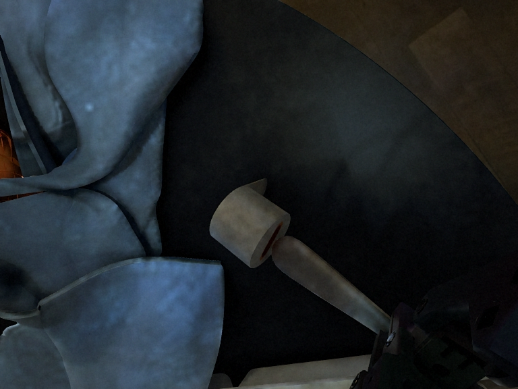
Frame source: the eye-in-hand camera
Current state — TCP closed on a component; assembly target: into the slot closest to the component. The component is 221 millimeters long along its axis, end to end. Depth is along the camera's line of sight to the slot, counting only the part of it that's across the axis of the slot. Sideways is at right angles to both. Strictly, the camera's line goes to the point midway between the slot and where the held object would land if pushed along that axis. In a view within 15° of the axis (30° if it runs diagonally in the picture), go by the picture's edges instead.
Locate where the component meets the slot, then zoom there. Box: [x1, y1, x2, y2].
[220, 210, 360, 350]
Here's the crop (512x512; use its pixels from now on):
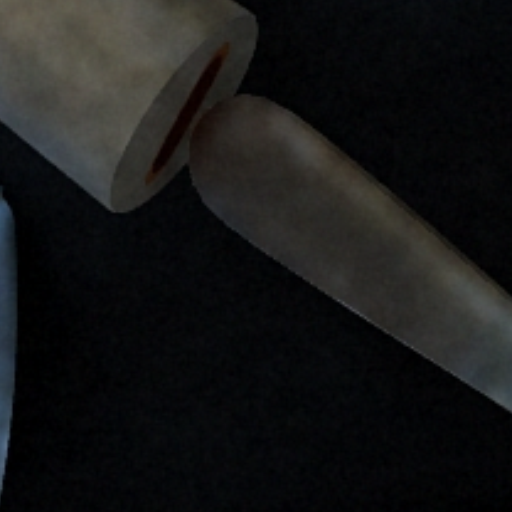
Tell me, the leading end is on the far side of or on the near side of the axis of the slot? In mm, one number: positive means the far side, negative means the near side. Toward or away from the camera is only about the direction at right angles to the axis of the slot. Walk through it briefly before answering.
Leading end at [196, 122], slot at [187, 114]
Gap along the axis ≈ 0.5 mm
Pushed straight in, it lands at [194, 120]
Its miss has a component of 9.0 px to the far side
Scale that way ≈ 1.72 px/mm
Offset = 9.0 / 1.72 = 5.2 mm
So: 5.2
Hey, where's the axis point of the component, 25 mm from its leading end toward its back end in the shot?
[327, 220]
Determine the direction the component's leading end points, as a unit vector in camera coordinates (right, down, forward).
[-0.76, -0.52, 0.40]
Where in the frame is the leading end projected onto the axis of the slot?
[189, 116]
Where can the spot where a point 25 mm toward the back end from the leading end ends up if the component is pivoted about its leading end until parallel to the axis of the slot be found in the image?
[327, 220]
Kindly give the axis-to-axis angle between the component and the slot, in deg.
1
